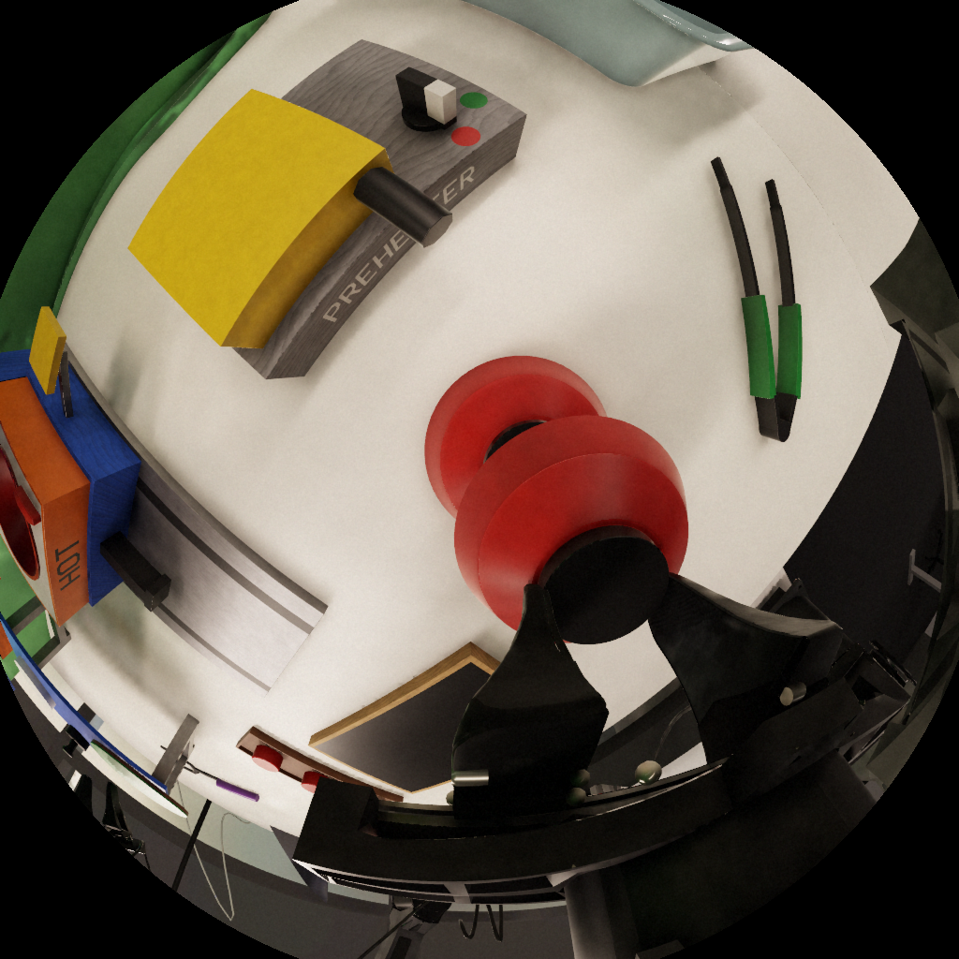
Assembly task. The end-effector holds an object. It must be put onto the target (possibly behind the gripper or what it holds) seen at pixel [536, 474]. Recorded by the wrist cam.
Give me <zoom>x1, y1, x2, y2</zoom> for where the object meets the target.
<zoom>410, 320, 780, 690</zoom>
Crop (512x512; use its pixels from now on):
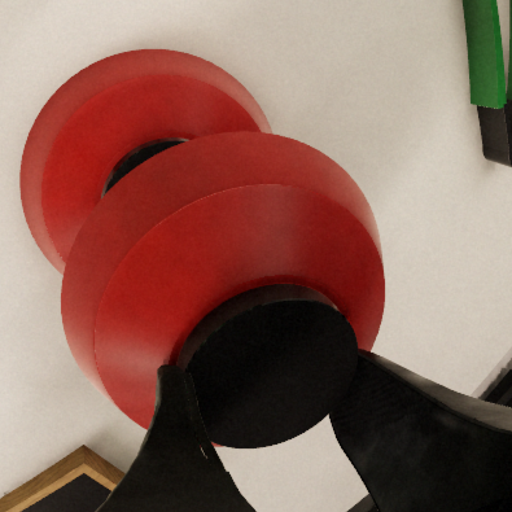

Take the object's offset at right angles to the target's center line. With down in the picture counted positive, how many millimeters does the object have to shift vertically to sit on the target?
-24.2 mm

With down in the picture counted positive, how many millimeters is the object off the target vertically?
24.2 mm

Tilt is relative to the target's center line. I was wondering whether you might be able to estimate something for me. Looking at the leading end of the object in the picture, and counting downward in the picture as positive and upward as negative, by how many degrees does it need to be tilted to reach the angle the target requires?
+2.1°

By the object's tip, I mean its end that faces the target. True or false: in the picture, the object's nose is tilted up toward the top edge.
True
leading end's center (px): [233, 303]
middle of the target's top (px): [174, 213]
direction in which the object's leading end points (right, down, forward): [-0.01, -0.33, 0.94]
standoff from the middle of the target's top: 1.63 cm
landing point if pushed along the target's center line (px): [219, 281]
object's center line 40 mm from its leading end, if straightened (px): [280, 377]
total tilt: 2.9°
